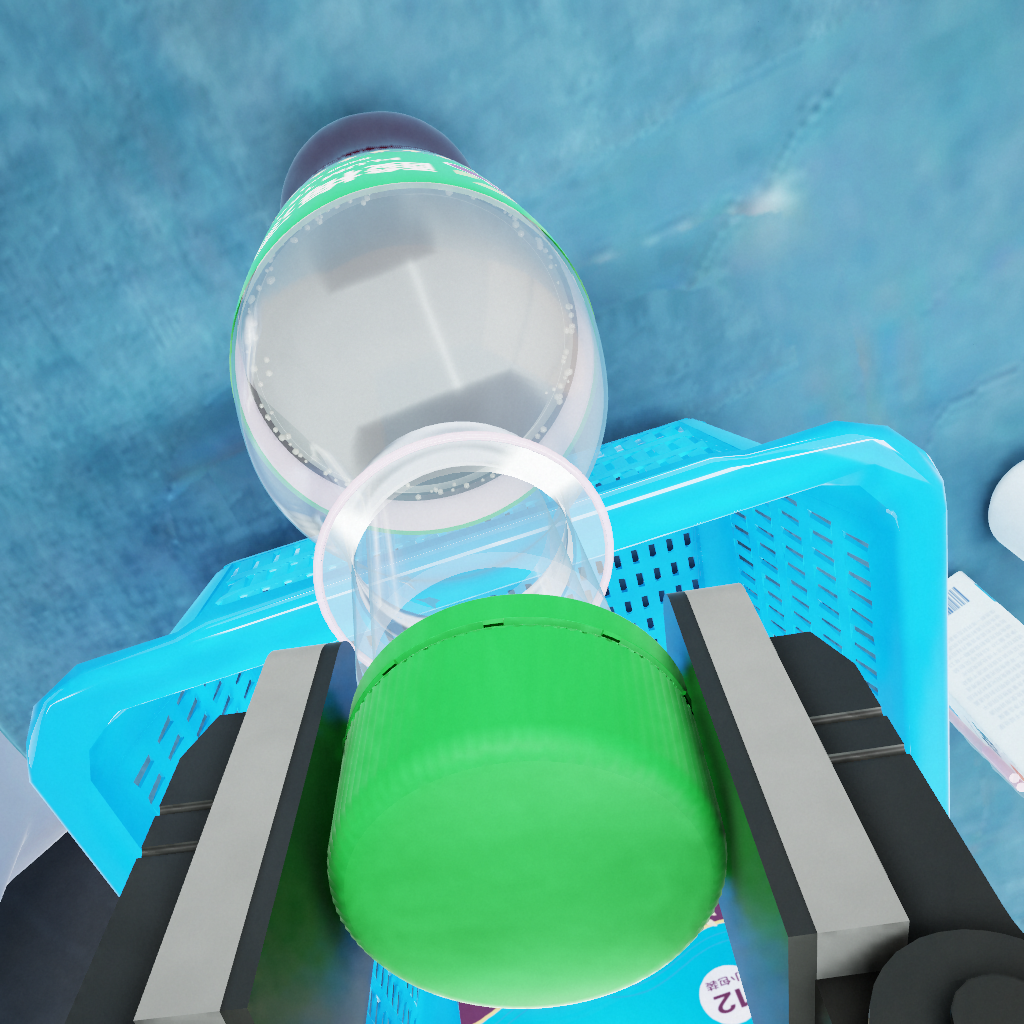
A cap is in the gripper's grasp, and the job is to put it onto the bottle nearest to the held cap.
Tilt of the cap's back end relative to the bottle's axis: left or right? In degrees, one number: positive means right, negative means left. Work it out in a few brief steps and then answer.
Leading end at [521, 734]
10 mm back along its center line: [525, 822]
If it were straight, that would be at [544, 820]
The difference has a component of 18.4 px left
At about 12.58 px/mm, that's 18.4 / 12.58 = 1.5 mm
Its back end leans asin(1.5 / 10) = 9° that way, so its leading end points right
Final answer: -9
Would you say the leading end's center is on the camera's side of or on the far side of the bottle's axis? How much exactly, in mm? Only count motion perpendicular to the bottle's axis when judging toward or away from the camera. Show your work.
Leading end at [521, 734], bottle at [490, 665]
Gap along the axis ≈ 6.4 mm
Pushed straight on, it lands at [509, 688]
Its miss has a component of 27.2 px away from the camera
Scale that way ≈ 8.22 px/mm
Offset = 27.2 / 8.22 = 3.3 mm
Final answer: far side, 3.3 mm
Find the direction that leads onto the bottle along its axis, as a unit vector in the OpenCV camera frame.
[-0.17, -0.47, 0.86]
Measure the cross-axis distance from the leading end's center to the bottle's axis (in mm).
3.5 mm
